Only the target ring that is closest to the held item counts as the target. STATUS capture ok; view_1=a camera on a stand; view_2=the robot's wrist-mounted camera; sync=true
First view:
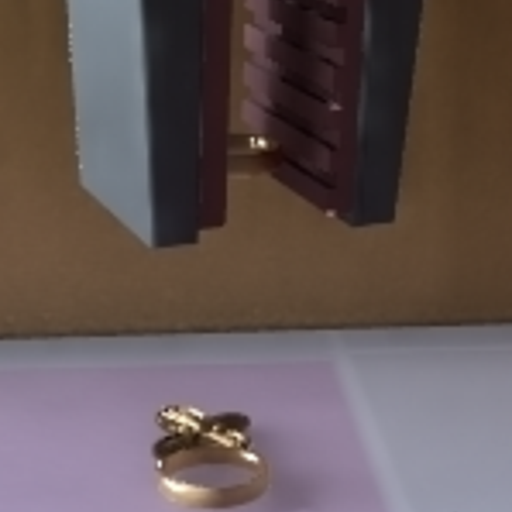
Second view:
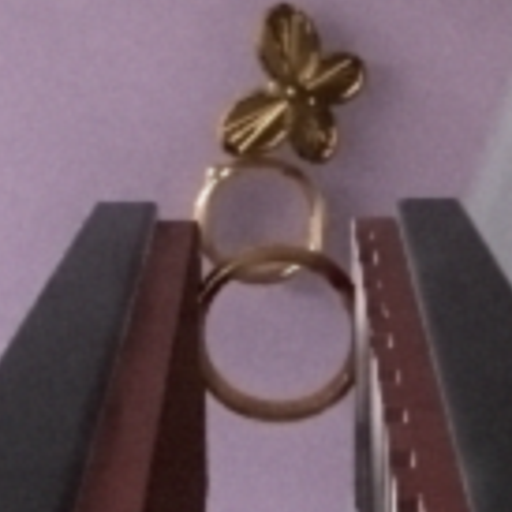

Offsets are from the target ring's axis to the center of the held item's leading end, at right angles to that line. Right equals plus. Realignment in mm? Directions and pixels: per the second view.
-2.6 mm
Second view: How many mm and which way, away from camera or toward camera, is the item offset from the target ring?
2.2 mm toward the camera.
